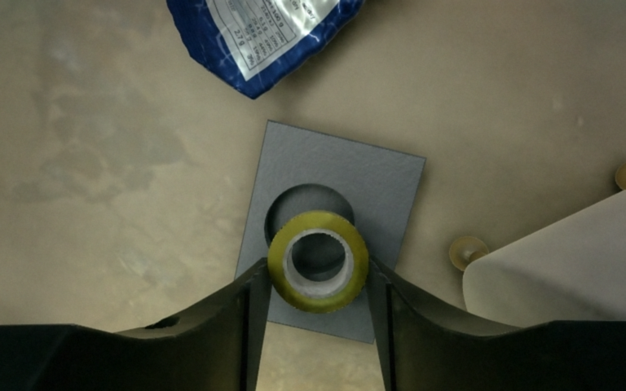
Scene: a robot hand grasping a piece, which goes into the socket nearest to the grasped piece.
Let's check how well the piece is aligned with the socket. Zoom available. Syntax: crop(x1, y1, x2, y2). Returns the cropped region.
crop(190, 130, 420, 360)
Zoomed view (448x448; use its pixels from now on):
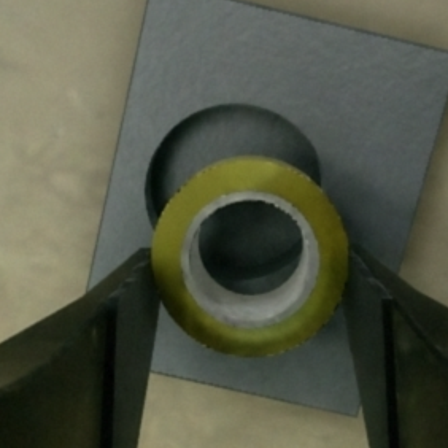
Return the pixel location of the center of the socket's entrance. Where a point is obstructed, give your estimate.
(235, 194)
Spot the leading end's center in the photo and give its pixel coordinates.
(250, 243)
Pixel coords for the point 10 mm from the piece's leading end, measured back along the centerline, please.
(250, 252)
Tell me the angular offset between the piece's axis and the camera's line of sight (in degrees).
13°
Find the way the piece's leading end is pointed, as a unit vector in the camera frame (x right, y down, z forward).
[0.03, -0.02, 1.00]
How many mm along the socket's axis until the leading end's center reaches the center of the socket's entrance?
Hard to tell when looking along the axis: about 0 to 16 mm. A look from the side would help.
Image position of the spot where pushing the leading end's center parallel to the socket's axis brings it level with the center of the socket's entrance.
(249, 230)
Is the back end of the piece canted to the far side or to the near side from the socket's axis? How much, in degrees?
near side, 6°
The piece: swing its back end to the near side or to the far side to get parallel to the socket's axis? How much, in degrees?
far side, 6°
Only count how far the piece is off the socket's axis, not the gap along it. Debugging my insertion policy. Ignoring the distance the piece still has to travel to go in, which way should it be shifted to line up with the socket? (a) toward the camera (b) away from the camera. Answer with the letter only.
a
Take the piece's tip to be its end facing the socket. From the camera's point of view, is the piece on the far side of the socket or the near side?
The far side
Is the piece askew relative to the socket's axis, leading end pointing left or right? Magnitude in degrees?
right, 2°
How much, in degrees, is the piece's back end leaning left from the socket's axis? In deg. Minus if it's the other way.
2
